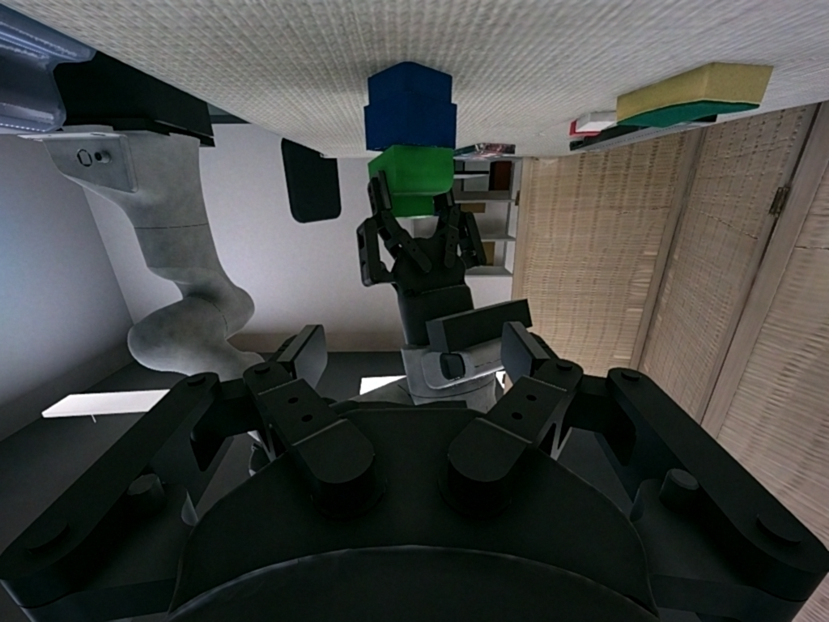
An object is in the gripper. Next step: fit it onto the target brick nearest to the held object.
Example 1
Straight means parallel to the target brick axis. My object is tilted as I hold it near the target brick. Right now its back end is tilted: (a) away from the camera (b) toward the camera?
b
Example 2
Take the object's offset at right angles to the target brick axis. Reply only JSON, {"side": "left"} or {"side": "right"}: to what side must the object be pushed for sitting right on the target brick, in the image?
{"side": "right"}
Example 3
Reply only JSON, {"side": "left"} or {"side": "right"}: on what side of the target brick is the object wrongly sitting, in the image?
{"side": "left"}
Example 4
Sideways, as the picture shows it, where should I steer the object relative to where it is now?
Further right
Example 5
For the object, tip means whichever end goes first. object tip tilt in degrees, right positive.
-5
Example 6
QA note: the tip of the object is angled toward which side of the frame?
Left
